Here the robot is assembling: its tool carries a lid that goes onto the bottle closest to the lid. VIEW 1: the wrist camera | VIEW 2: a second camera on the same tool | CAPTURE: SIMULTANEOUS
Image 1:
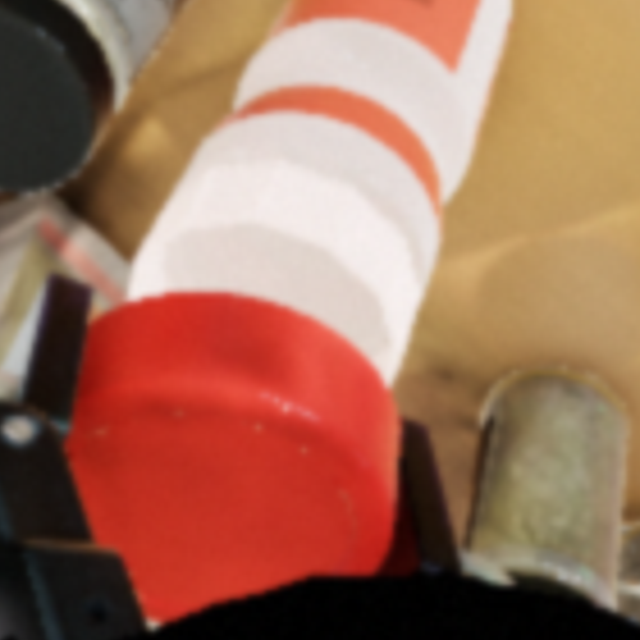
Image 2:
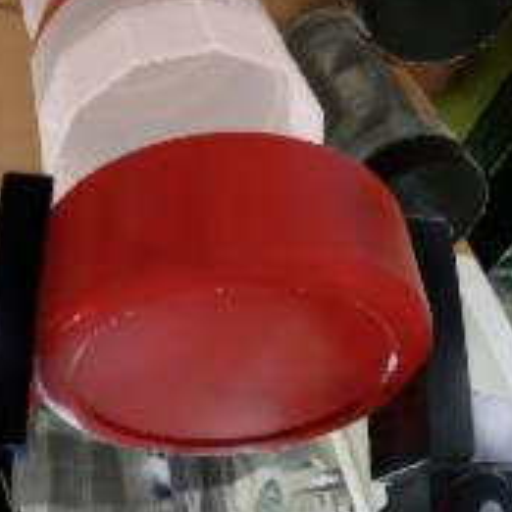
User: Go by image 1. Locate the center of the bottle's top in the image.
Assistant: [261, 331]

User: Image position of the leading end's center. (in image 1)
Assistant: [221, 424]

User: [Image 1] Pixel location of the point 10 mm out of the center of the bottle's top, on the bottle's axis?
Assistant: [244, 372]

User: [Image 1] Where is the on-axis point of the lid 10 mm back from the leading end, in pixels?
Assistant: [212, 473]

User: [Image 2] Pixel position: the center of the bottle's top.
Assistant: [189, 167]

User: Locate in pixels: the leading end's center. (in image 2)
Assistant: [221, 266]

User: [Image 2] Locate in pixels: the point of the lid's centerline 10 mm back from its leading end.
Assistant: [227, 323]

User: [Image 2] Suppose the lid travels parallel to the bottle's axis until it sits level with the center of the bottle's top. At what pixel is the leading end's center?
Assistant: [189, 168]

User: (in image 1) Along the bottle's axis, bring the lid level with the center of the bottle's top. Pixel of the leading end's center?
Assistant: [261, 330]

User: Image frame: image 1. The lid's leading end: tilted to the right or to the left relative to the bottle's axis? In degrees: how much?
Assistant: 9° left

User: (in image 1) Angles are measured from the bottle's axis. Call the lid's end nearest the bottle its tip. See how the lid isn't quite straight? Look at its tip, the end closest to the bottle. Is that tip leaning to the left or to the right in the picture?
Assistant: Left

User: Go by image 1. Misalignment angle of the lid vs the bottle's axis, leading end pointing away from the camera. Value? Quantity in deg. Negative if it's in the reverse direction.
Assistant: 4

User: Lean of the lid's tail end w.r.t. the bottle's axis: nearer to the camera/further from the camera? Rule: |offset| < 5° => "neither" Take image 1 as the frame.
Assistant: neither

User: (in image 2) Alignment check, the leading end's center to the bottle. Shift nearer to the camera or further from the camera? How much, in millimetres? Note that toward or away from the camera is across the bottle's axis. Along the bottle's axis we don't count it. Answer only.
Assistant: 0.3 mm nearer

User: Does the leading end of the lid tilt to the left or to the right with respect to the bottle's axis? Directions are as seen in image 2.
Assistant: right

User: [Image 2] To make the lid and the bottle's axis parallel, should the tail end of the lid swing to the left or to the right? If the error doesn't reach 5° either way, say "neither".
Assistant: right
